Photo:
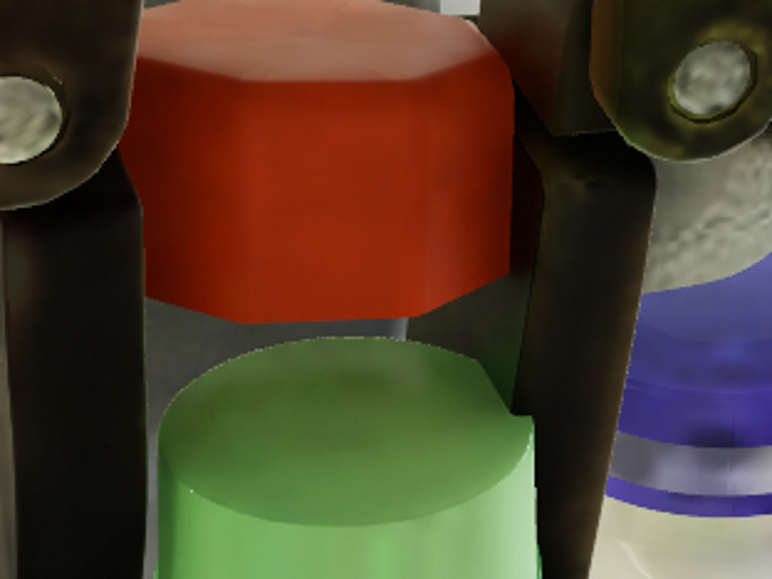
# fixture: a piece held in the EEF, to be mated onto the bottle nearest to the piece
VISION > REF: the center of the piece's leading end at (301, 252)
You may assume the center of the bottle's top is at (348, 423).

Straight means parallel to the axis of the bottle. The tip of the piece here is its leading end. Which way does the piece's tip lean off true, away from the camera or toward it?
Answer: Toward
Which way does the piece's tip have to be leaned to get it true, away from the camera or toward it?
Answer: Away
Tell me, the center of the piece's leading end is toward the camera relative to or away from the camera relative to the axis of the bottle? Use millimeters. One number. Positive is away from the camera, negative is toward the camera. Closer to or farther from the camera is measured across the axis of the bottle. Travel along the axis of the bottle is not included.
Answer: 6.6
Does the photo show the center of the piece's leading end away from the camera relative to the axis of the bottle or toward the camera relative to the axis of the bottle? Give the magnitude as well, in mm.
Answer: 6.6 mm away
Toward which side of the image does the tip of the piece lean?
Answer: Left
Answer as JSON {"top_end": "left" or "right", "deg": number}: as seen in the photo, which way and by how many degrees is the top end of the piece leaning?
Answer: {"top_end": "right", "deg": 2}
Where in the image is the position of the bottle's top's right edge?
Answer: (535, 416)
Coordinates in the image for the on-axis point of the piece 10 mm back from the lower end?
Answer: (302, 92)
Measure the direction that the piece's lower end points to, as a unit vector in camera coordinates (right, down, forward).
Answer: [-0.08, 0.94, 0.32]
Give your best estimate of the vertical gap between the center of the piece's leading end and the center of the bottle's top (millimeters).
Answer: 8.1
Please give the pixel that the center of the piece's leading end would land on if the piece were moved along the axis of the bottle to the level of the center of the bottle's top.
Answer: (305, 369)
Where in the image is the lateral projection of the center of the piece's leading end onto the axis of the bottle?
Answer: (346, 303)
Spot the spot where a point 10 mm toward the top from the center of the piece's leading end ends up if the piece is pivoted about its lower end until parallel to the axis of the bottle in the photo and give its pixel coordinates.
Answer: (297, 99)
